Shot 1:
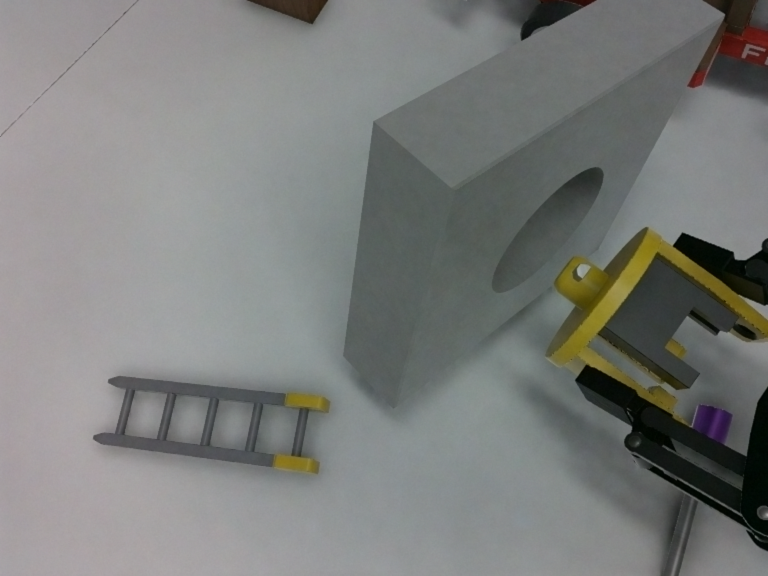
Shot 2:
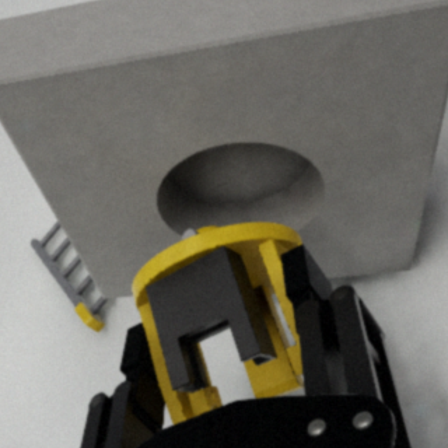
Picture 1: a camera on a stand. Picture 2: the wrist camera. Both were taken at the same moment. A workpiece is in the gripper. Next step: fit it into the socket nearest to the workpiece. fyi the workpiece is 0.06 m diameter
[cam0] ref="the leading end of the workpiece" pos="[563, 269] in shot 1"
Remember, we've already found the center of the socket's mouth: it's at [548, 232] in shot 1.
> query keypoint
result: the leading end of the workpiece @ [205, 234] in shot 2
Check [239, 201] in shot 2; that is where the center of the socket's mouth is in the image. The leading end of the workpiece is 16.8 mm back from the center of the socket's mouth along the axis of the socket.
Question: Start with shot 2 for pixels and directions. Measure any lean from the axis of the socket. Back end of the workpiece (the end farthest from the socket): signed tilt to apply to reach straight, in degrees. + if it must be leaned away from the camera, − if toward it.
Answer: -8°

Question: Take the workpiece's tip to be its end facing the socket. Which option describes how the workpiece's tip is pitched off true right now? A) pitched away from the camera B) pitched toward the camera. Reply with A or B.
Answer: B

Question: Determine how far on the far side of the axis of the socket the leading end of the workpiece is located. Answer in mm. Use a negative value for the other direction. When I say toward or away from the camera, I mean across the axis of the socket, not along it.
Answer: -3

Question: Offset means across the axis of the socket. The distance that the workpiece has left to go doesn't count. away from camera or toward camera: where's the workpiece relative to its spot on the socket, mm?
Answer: toward camera, 3 mm

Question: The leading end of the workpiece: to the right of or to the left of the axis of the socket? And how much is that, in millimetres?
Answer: 13 mm left

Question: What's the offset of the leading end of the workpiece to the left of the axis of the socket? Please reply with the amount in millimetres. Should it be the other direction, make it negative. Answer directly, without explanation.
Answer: 13
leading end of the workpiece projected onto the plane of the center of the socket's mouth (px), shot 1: [529, 241]
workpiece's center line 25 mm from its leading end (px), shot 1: [619, 310]

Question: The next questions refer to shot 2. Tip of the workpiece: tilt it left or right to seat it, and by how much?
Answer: Right by 14°

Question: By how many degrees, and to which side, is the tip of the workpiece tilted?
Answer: 14° to the left
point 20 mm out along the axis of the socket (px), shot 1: [587, 265]
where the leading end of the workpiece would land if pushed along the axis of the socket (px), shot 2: [204, 198]
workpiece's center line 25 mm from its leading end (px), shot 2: [226, 297]
